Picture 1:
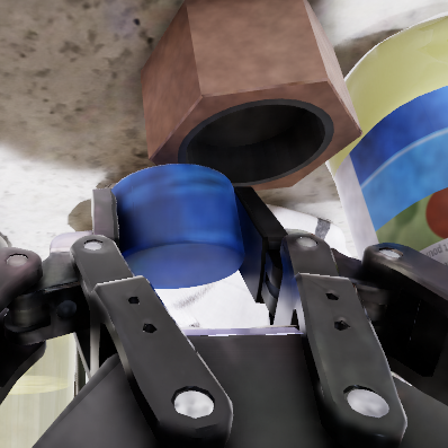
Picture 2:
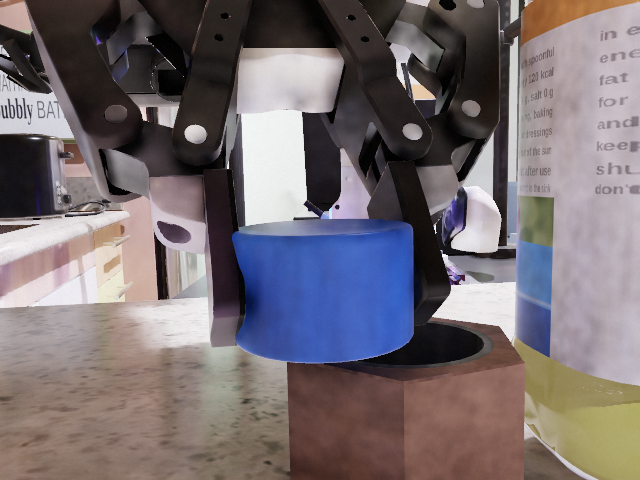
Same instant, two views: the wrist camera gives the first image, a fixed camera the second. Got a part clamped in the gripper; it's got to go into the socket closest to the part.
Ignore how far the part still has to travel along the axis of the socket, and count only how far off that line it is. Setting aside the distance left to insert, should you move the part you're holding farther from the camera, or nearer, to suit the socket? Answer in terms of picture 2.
Farther
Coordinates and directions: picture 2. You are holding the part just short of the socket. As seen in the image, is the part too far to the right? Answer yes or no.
No
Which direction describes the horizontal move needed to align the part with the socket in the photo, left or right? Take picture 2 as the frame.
Right
